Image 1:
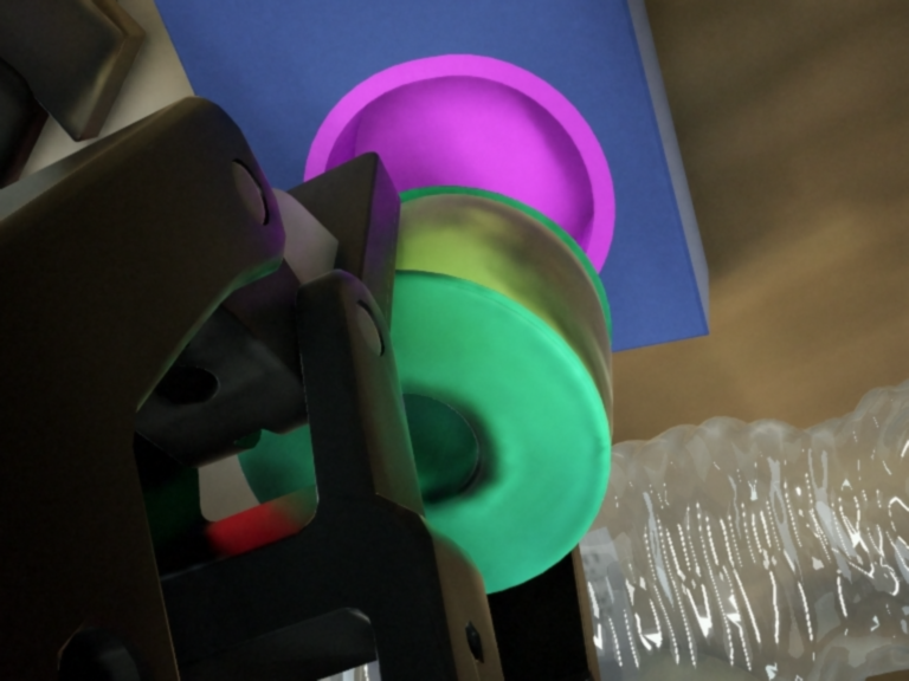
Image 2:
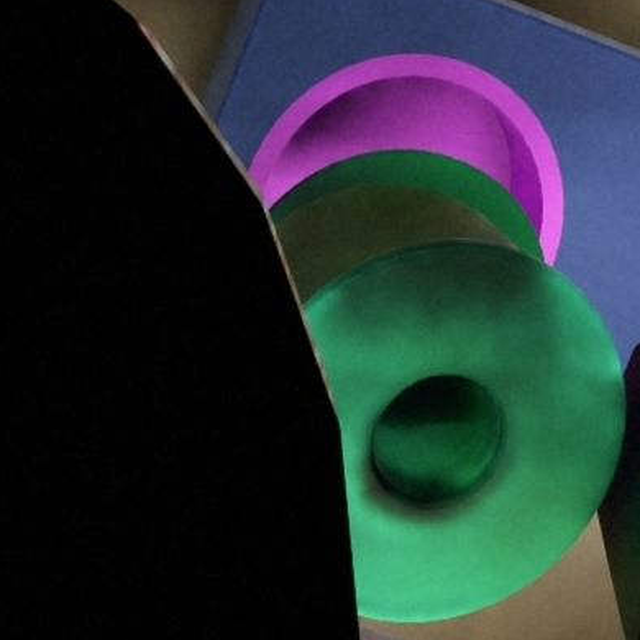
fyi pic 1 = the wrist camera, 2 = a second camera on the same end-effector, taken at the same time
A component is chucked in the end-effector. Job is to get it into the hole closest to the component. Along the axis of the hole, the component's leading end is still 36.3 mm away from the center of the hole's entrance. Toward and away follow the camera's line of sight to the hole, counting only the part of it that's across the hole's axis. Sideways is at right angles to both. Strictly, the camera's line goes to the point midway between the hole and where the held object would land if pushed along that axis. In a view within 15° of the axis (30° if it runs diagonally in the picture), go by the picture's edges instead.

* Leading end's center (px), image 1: (452,331)
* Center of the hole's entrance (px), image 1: (454,209)
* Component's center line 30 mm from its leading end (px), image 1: (415,428)
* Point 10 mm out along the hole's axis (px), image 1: (443,230)
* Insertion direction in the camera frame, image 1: [0.20, -0.49, 0.85]
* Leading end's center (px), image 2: (387,311)
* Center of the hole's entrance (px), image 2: (401,223)
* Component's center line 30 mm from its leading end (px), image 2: (432,411)
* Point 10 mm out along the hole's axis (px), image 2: (412,240)
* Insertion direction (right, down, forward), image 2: [-0.14, -0.20, 0.97]
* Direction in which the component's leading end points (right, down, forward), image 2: [-0.16, -0.27, 0.95]
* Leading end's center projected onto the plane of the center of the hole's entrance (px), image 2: (351,235)
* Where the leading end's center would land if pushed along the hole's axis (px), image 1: (491,238)

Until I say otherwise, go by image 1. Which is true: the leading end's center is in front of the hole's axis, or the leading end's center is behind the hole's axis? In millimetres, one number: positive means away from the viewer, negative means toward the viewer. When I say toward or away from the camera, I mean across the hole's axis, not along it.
2.3

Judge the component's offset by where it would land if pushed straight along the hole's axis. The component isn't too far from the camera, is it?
Yes, it is.

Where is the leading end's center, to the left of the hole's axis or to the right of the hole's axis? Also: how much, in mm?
Right, 8.5 mm

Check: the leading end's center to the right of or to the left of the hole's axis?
Right

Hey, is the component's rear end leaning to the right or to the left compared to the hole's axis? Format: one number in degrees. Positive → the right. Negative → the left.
0.6

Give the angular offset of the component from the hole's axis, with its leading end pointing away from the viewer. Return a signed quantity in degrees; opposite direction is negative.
4.2

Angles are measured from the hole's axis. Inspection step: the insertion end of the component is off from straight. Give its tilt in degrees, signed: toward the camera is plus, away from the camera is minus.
-4.2°

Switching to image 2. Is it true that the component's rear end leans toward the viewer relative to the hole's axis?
No
